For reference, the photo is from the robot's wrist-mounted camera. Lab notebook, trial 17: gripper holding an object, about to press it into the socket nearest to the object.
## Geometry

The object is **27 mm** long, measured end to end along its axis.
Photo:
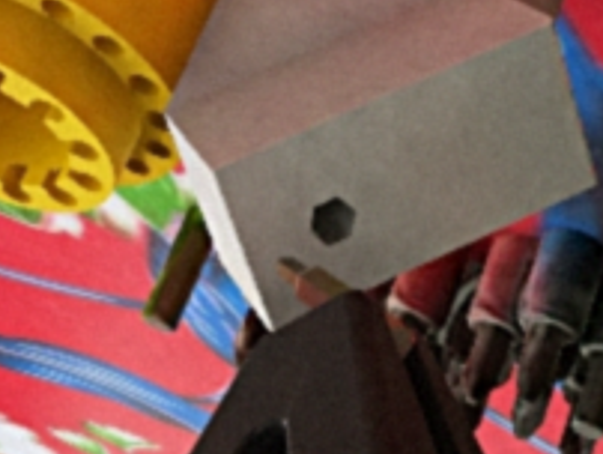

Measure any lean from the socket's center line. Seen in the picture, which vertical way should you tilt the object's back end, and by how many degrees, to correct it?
Down, 4°
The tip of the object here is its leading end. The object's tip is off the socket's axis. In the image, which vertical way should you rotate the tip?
Up
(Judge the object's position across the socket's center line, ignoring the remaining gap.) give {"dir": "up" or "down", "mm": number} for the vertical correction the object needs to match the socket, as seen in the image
{"dir": "up", "mm": 2.1}
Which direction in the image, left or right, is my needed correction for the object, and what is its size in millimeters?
Right, 7.6 mm
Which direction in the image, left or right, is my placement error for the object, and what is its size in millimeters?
Left, 7.6 mm
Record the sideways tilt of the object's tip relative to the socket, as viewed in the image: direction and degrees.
Left, 6°
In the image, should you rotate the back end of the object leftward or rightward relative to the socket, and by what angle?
Leftward, 6°
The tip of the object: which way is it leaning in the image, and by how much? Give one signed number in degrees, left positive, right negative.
6°
